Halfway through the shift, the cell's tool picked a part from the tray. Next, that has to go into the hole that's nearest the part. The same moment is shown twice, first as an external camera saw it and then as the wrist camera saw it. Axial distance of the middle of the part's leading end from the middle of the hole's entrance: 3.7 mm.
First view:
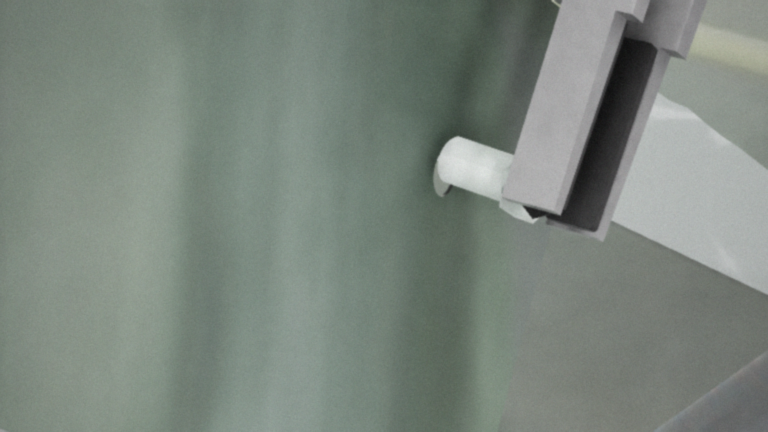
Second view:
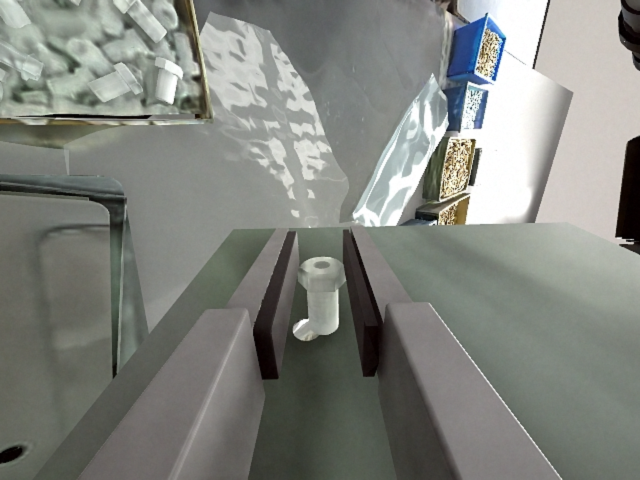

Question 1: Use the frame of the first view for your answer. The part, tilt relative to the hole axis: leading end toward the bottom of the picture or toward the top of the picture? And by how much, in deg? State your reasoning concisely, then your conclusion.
Leading end at (449, 158)
10 mm back along its center line: (486, 171)
If it were straight, that would be at (488, 164)
The difference has a component of 6.6 px toward the bottom of the picture
At about 4.4 px/mm, that's 6.6 / 4.4 = 1.5 mm
Its back end leans asin(1.5 / 10) = 9° that way, so its leading end points toward the top of the picture
Answer: Up, 9°
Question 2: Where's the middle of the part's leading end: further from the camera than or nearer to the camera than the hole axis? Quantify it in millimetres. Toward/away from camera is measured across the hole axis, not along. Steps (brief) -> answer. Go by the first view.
The first view: leading end at (449, 158), hole at (445, 172)
The second view: leading end at (323, 325), hole at (307, 328)
Let g be the gap along the axis, d the offset away from the first view's camera, and s the offset downward in the first view
s ≈ -3.3 mm
In the first view it looks 0.5 mm out along the axis: 0.88 g + 0.47 d = 0.5
In the second view it looks 6.2 mm across the axis (right is positive): -1.0 d - 0.08 s = 6.2
Solving: g = 3.7 mm, d = -5.9 mm
Answer: Nearer, 5.9 mm
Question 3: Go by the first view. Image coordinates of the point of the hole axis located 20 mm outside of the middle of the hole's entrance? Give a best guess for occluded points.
(521, 185)
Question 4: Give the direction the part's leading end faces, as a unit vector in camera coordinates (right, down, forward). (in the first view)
[-0.81, -0.30, 0.50]
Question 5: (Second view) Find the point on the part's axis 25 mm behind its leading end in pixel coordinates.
(321, 264)
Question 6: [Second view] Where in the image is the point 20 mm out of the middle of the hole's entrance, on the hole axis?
(303, 288)
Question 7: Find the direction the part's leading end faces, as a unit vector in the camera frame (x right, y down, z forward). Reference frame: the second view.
[0.03, 0.94, 0.33]
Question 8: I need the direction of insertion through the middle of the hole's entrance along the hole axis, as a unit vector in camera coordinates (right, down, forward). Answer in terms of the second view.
[0.03, 0.88, 0.47]
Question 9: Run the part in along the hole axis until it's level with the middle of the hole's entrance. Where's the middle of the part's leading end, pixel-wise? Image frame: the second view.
(324, 332)
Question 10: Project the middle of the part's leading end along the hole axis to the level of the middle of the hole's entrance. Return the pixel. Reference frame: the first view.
(435, 156)
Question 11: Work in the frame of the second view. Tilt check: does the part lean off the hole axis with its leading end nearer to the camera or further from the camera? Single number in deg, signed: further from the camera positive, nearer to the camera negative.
-9
